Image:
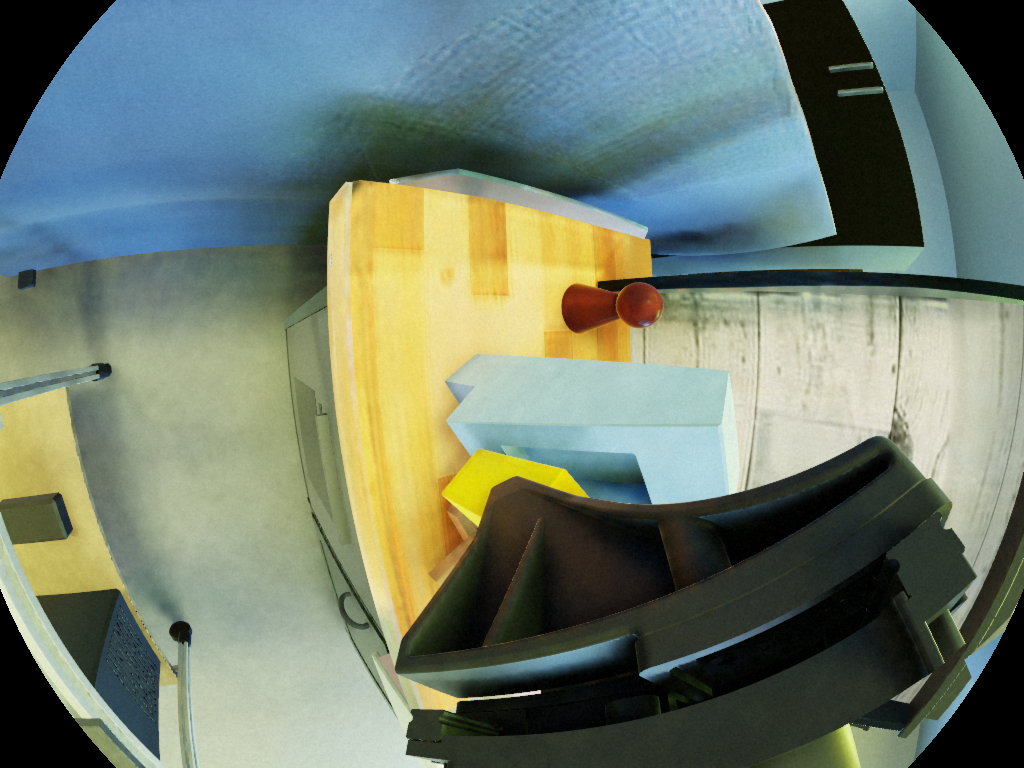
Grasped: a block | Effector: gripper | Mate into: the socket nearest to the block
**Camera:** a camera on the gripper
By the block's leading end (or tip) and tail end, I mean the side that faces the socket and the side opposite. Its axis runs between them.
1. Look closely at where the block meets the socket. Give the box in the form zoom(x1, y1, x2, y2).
zoom(320, 290, 690, 660)
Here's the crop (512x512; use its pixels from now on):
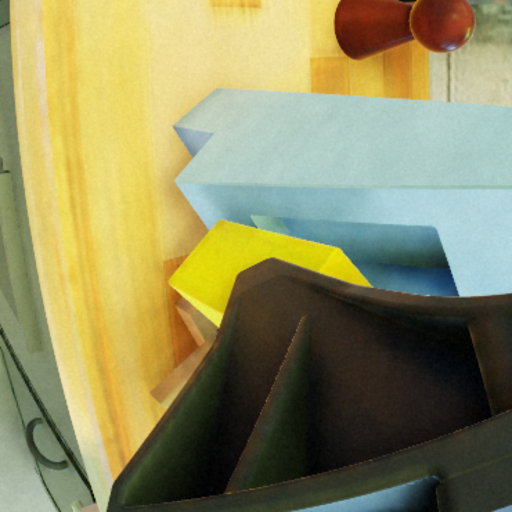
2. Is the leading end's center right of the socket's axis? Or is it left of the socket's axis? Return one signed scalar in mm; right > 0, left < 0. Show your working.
Leading end at (297, 260), socket at (350, 256)
Gap along the axis ≈ 7.4 mm
Pushed straight in, it lands at (308, 241)
Its miss has a component of 44.0 px left
Scale that way ≈ 3.3 px/mm
Offset = 44.0 / 3.3 = 13.3 mm
=> -13.3
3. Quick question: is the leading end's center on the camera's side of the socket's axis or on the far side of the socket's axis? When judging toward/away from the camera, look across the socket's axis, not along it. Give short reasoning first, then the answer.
Leading end at (297, 260), socket at (350, 256)
Gap along the axis ≈ 7.4 mm
Pushed straight in, it lands at (308, 241)
Its miss has a component of 7.0 px away from the camera
Scale that way ≈ 1.69 px/mm
Offset = 7.0 / 1.69 = 4.1 mm
=> Far side
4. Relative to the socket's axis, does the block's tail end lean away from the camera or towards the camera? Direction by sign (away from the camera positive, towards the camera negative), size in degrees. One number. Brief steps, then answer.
If it were straight, the block would be seen about 62° from end-on
It's seen about 75° from end-on
Its tail end leans 75 - 62 = 13° away from the camera, so its leading end points towards the camera
=> 13
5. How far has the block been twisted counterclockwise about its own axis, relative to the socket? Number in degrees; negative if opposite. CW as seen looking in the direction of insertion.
9
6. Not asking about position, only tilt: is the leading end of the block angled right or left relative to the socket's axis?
Right
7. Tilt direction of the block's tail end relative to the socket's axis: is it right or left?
Left
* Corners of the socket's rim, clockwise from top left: (249, 214), (435, 226), (460, 298), (289, 276)
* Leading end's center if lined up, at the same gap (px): (340, 276)
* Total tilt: 14 degrees
